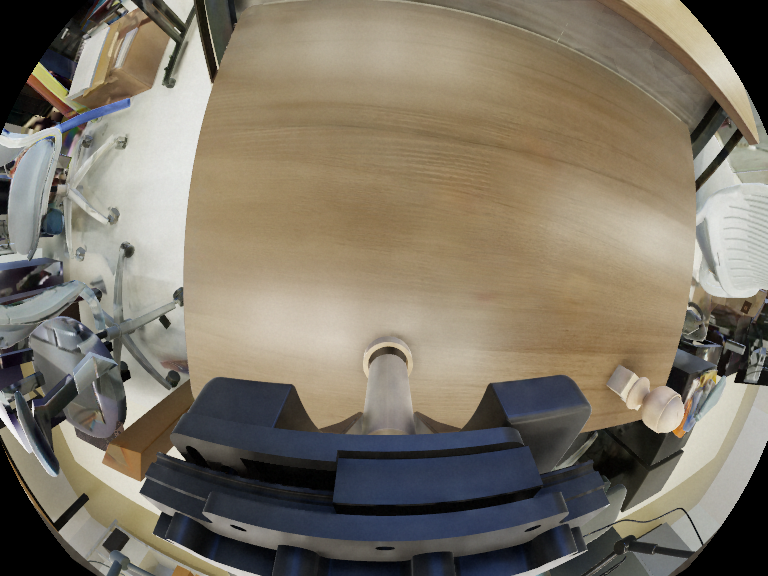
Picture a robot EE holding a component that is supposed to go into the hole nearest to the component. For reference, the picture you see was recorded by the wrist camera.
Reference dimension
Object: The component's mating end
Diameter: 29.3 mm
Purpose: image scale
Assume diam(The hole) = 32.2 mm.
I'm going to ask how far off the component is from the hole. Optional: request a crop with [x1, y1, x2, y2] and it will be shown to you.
[300, 330, 450, 480]
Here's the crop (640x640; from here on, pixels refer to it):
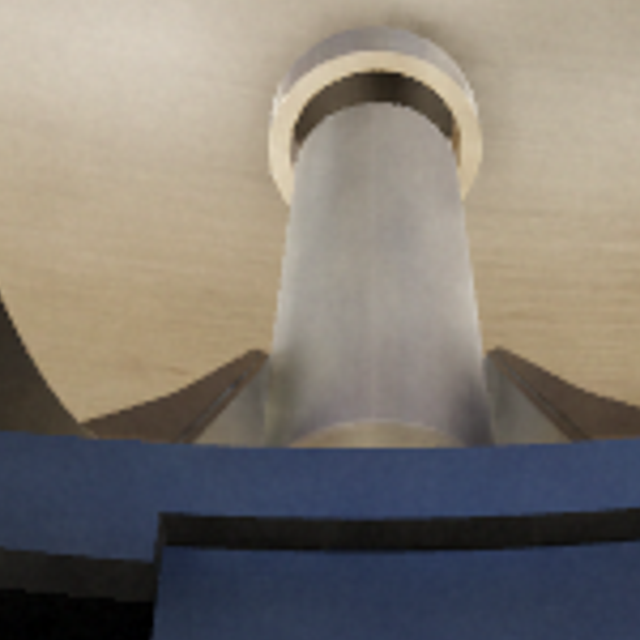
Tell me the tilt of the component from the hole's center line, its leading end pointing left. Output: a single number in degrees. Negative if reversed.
-1
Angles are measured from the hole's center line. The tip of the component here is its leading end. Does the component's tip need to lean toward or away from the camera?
It needs to lean away from the camera.
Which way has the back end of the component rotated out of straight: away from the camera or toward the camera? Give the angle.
Away from the camera, 2°
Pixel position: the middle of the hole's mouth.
x=375, y=150
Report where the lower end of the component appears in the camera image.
x=376, y=174
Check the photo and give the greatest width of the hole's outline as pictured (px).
172 px
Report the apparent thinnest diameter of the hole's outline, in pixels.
153 px
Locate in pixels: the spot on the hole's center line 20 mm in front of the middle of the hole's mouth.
x=378, y=196
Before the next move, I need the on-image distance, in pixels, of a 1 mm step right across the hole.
5.3
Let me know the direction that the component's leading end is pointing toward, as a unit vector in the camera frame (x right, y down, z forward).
[0.01, -0.19, 0.98]
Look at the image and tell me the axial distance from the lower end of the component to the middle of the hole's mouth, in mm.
10.4 mm
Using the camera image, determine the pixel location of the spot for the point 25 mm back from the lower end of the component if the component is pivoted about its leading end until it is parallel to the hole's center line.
x=380, y=238
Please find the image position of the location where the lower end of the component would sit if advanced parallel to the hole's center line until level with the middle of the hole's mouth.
x=374, y=150
